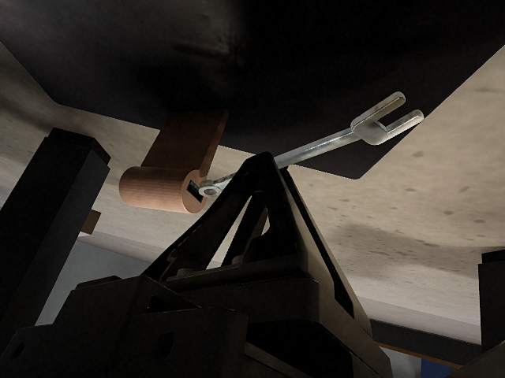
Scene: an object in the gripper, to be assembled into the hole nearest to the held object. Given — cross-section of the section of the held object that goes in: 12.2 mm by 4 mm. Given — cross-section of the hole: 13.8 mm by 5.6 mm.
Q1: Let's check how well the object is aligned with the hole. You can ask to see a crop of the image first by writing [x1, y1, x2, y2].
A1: [160, 160, 260, 260]
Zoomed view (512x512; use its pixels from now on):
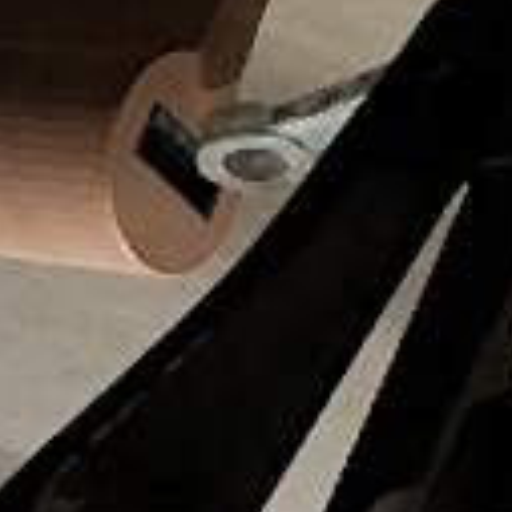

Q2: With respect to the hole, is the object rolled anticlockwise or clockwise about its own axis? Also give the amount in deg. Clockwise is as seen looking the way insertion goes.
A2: anticlockwise, 4°

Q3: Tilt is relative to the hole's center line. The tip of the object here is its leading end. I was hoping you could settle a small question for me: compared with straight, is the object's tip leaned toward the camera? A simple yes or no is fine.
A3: No

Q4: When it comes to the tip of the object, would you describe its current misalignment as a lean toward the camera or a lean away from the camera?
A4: Away

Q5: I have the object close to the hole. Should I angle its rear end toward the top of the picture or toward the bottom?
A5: Bottom
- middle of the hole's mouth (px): (183, 162)
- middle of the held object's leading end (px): (213, 165)
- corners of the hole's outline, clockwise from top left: (159, 108), (222, 171), (205, 214), (140, 153)
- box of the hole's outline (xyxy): [140, 108, 222, 214]
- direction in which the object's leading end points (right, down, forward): [-0.83, 0.29, 0.48]
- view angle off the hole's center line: 53°
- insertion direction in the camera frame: [-0.90, -0.07, 0.43]
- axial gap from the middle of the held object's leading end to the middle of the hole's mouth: 4 mm
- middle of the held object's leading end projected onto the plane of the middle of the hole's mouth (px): (183, 162)
